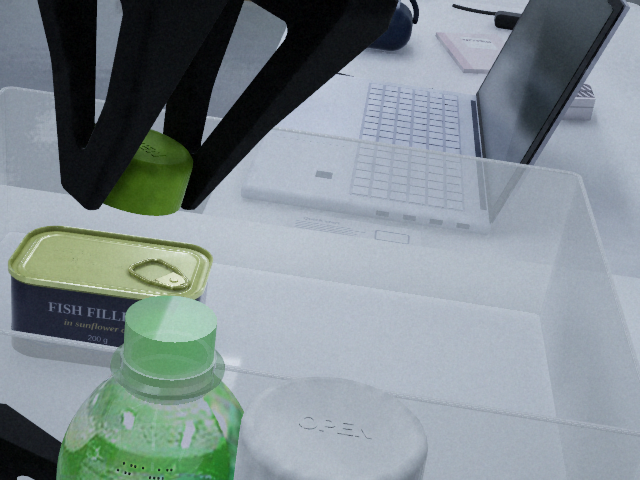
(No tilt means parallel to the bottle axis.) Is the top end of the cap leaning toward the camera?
No
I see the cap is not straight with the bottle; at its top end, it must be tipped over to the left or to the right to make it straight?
It must be tipped to the left.
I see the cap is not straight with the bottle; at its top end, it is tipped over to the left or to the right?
It is tipped to the right.
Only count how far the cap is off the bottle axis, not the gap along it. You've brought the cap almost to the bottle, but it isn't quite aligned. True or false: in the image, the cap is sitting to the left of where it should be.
True
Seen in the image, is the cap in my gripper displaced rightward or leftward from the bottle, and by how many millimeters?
Leftward, 14.4 mm
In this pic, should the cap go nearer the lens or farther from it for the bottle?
Nearer
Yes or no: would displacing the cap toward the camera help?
Yes
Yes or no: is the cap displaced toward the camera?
No
